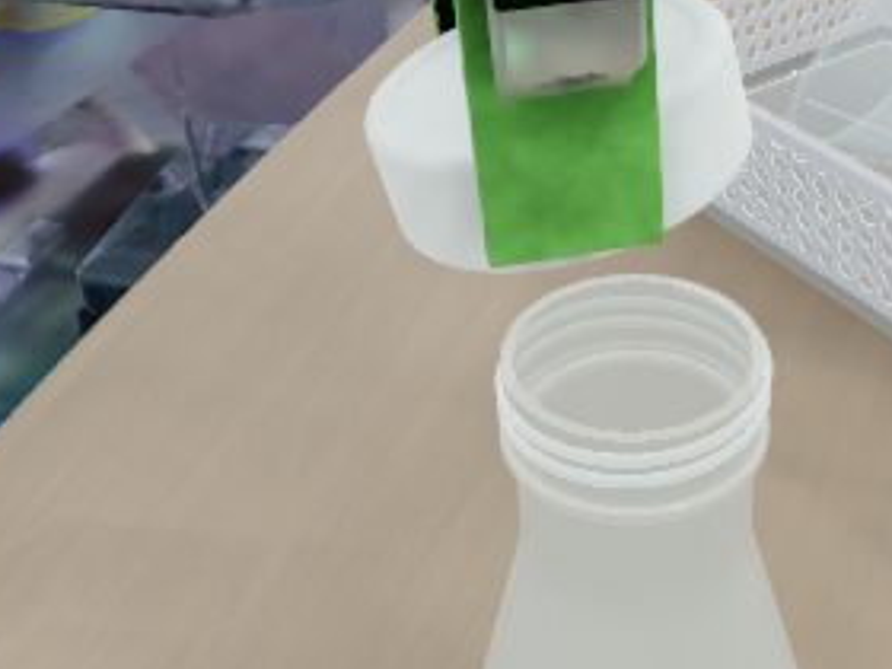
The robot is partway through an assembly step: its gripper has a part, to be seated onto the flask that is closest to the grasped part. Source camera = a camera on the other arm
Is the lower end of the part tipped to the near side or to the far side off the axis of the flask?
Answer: Near side
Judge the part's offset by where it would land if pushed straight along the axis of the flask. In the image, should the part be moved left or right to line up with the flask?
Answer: Right
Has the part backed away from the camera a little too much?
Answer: No
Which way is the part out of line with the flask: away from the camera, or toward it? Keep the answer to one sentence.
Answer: It is out of line toward the camera.
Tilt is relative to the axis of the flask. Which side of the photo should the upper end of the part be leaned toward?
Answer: The right.
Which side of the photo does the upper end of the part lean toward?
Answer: The left.
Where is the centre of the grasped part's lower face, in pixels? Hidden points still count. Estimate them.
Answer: [574, 169]
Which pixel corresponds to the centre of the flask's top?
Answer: [634, 350]
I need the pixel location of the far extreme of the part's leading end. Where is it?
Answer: [575, 90]
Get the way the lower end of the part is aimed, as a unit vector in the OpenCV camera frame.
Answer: [0.22, 0.76, 0.61]
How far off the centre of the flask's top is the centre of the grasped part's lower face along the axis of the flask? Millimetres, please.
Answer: 39.5 mm
